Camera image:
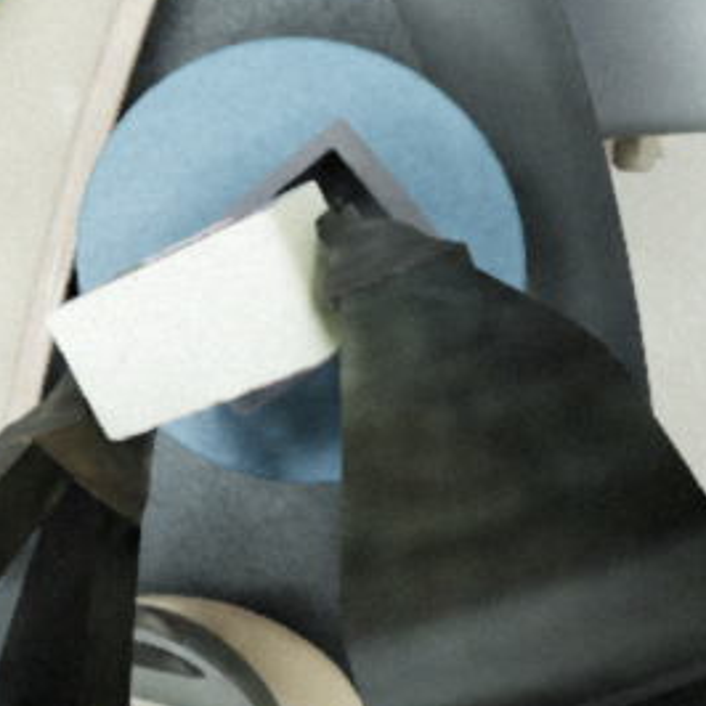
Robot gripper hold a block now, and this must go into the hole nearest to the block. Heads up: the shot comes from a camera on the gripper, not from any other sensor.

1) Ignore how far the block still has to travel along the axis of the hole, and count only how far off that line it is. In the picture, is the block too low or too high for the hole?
It's too high in the picture.
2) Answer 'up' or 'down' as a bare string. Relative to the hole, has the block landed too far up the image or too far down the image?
up
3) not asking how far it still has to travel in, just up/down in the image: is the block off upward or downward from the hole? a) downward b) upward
b
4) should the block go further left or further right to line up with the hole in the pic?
further right
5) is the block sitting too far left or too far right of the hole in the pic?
too far left
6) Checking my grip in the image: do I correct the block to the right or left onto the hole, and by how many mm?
Right, 5.9 mm
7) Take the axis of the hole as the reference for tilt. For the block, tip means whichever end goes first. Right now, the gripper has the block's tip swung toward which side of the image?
Right
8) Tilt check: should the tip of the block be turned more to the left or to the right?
left
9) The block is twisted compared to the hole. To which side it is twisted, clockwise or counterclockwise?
Clockwise
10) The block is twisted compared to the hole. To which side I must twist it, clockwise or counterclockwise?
Counterclockwise
